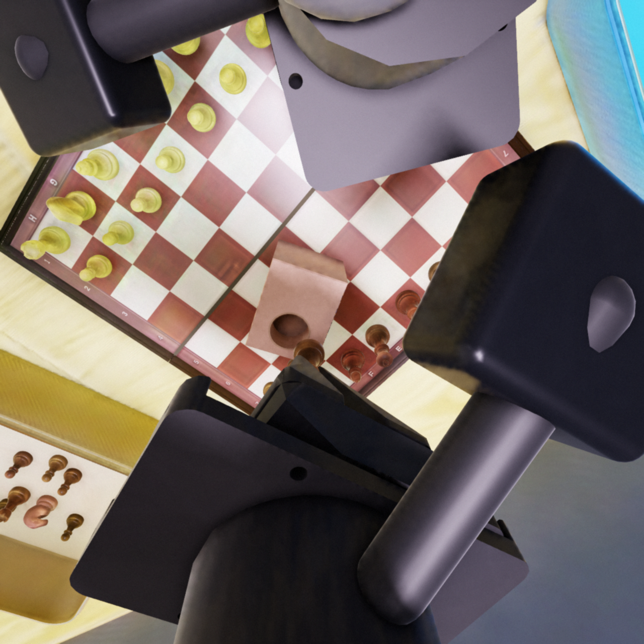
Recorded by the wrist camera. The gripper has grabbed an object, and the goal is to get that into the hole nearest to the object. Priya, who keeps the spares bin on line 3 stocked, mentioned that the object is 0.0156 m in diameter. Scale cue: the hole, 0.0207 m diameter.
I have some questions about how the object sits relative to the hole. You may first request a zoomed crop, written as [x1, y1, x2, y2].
[240, 280, 360, 400]
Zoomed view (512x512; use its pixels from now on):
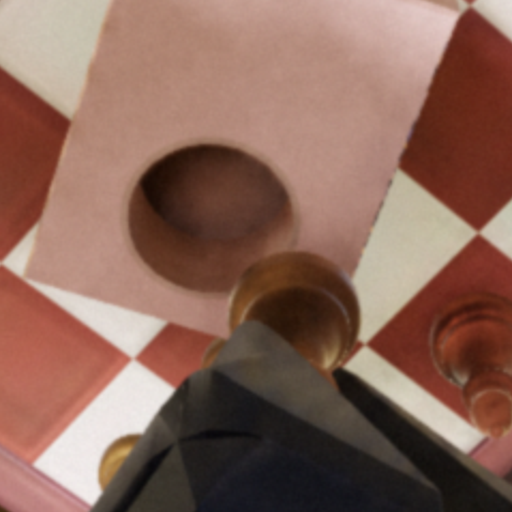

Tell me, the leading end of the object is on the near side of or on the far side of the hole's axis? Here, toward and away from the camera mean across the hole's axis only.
far side

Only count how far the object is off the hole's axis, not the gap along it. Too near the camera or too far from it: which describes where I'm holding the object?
Too far from it.

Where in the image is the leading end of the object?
(294, 307)

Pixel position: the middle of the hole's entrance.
(210, 220)

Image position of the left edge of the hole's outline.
(127, 214)

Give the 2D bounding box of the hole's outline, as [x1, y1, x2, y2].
[127, 144, 293, 292]

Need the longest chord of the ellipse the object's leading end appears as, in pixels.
132 px

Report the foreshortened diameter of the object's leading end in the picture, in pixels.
115 px

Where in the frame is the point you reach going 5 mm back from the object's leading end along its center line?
(294, 328)

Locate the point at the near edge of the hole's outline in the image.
(214, 144)

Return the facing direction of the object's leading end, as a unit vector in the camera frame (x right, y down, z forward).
[-0.04, -0.42, 0.91]

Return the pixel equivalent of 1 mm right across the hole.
8.0

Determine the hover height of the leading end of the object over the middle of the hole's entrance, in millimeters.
15.4 mm

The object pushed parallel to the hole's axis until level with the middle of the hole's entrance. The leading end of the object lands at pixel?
(295, 247)

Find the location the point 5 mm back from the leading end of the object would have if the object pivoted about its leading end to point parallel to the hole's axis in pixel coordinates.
(293, 328)
